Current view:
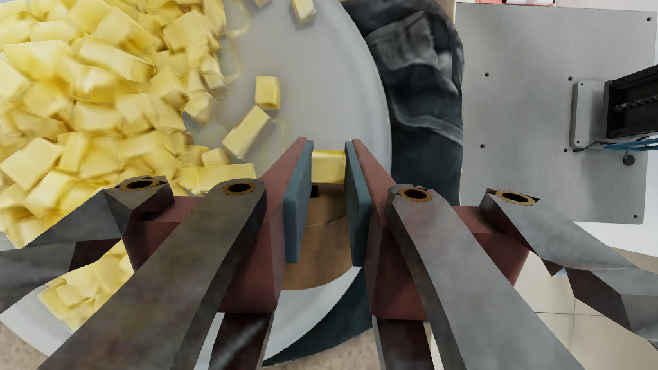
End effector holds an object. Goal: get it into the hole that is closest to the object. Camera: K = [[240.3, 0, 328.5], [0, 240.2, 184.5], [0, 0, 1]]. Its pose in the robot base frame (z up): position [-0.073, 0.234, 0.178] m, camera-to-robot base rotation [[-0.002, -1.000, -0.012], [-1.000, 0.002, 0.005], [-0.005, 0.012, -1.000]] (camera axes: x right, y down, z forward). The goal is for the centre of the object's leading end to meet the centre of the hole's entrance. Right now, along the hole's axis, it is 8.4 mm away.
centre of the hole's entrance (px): [297, 191]
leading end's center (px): [325, 178]
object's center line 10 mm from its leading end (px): [327, 157]
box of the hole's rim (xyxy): [273, 185, 320, 199]
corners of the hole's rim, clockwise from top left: [276, 187], [317, 185], [320, 197], [273, 199]
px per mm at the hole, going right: 2.1
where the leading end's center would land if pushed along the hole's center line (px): [325, 195]
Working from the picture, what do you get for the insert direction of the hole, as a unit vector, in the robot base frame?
[-0.93, 0.00, -0.38]
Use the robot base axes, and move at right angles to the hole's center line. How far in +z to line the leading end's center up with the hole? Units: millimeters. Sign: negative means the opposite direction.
-3.4
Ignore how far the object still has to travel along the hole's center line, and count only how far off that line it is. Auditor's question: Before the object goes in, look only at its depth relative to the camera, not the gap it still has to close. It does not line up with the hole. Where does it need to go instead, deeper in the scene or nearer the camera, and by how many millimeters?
Deeper in the scene, 4.8 mm
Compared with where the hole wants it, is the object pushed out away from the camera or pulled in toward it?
Pulled in
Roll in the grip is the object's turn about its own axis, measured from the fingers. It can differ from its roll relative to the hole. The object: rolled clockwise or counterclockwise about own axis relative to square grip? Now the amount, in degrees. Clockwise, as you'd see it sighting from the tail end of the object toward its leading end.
7° counterclockwise
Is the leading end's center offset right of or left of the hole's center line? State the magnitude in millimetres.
13.6 mm right
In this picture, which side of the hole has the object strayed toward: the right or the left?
It has strayed toward the right.
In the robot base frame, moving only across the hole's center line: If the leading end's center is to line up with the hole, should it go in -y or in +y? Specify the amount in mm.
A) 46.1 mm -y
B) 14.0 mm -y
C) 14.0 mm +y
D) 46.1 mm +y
C
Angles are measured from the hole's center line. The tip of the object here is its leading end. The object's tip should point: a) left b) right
b
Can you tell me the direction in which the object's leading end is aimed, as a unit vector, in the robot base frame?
[-0.93, 0.08, -0.36]
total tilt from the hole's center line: 5°
